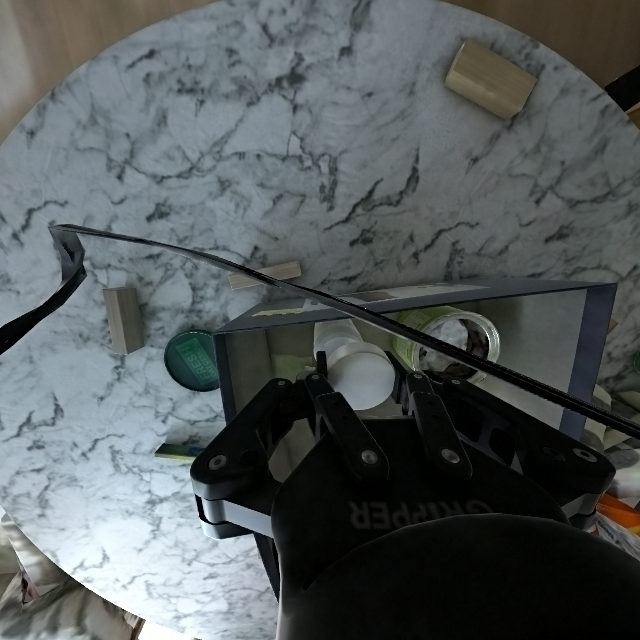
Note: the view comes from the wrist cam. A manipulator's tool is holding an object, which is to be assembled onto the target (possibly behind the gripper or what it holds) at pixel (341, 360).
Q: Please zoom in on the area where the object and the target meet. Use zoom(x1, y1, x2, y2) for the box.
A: zoom(270, 310, 410, 450)
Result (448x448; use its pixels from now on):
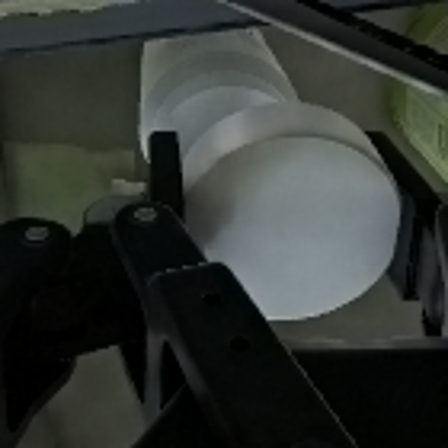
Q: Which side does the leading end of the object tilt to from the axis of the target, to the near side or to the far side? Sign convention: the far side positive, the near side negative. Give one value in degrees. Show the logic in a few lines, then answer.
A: If it were straight, the object would be seen about 30° from end-on
It's seen about 36° from end-on
Its rear end leans 36 - 30 = 6° to the far side, so its leading end points to the near side
Answer: -6
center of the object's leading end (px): (278, 195)
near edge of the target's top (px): (206, 88)
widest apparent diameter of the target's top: 160 px
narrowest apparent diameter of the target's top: 143 px
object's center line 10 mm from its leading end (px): (287, 224)
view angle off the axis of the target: 27°
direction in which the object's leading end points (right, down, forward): [-0.02, -0.36, 0.93]
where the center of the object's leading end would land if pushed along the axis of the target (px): (261, 150)
